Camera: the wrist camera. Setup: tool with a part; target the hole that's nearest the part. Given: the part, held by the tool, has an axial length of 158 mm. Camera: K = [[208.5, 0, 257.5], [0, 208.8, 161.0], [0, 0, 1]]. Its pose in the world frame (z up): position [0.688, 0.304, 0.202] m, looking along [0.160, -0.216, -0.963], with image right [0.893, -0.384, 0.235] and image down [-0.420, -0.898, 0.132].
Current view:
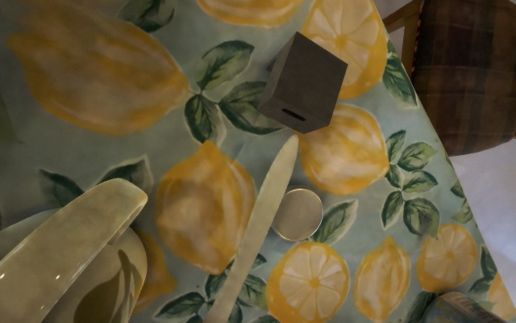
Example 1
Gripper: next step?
Tilt the part's tail end 4 degrees right and 10 degrees toward the camera, pivoting on its leading end. Move the part 4.1 mm left and 4.1 mm toward the camera. Then push it straight in.
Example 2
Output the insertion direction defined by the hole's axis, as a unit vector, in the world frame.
[0.72, 0.67, -0.20]
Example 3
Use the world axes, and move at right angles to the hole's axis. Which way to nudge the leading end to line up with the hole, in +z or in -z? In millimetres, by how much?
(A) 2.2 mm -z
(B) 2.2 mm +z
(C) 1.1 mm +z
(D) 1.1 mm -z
B
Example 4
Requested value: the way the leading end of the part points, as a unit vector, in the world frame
[0.73, 0.69, -0.02]
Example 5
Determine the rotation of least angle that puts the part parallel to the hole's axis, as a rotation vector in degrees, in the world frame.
[-7, 8, 0]
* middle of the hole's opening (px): (294, 115)
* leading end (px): (296, 134)
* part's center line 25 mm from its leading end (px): (276, 180)
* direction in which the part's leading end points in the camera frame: [0.38, -0.92, -0.02]
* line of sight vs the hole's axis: 66 degrees
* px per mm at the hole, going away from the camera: 0.9
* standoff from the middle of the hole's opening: 7.7 mm
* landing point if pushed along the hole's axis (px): (300, 120)
